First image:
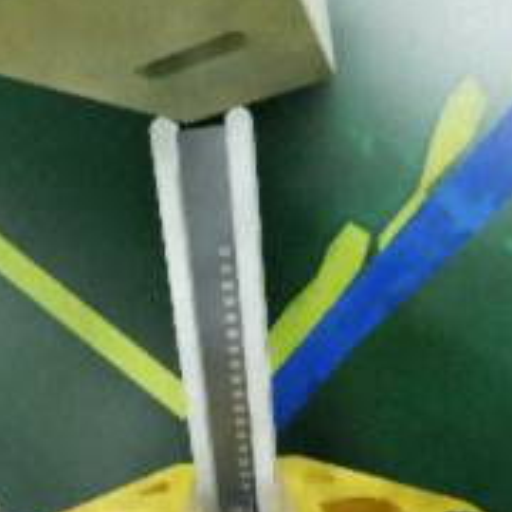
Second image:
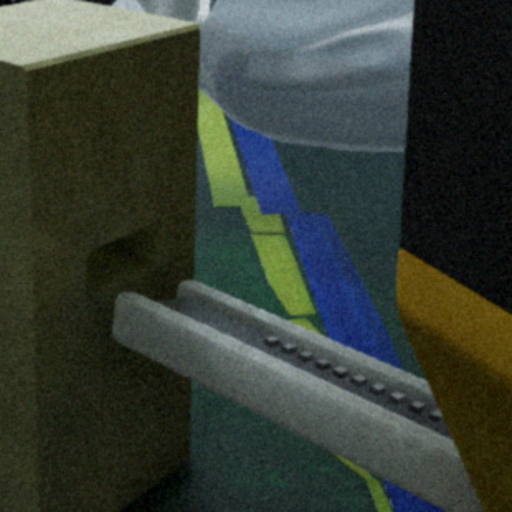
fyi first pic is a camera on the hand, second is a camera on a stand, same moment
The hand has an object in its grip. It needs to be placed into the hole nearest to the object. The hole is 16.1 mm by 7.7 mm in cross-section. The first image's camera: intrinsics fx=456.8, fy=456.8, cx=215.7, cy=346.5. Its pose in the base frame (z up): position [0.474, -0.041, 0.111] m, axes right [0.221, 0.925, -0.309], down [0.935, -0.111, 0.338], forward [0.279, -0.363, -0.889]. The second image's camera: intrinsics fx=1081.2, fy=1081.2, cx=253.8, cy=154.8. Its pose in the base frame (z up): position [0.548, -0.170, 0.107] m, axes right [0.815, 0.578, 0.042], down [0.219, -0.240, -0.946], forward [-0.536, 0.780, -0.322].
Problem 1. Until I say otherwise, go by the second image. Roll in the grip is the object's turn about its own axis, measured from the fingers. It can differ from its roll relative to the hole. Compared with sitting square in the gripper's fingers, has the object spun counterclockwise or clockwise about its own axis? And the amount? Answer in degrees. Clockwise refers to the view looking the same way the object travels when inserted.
7 deg counterclockwise
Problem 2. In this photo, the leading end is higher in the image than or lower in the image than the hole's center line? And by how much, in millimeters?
4.9 mm lower
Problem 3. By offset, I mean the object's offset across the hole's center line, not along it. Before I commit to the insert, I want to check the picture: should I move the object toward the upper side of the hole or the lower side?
Move it toward the upper side in the picture.
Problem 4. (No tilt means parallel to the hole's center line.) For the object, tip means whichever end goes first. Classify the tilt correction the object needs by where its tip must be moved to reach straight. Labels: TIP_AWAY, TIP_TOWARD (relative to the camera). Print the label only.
TIP_TOWARD
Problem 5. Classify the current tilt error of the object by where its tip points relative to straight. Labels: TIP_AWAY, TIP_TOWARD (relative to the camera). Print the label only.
TIP_AWAY
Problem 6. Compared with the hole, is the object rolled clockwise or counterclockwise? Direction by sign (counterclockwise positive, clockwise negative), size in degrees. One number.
-10
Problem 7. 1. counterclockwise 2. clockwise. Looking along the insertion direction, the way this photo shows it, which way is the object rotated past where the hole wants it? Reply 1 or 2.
2
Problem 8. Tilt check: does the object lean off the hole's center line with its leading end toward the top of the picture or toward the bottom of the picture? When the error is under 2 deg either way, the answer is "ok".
Up
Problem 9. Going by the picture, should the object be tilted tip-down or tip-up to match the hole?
tip-down
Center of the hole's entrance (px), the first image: x=191, y=57
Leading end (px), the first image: x=200, y=114
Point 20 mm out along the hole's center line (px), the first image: x=222, y=204
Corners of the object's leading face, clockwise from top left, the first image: x=146, y=118, x=248, y=103, x=252, y=111, x=158, y=124
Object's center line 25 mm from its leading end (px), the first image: x=216, y=276
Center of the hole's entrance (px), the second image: x=125, y=260
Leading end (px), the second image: x=150, y=306
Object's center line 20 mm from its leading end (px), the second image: x=256, y=356
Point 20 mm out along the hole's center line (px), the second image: x=238, y=300
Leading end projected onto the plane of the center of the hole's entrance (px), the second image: x=116, y=293
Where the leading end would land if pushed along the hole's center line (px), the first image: x=190, y=68
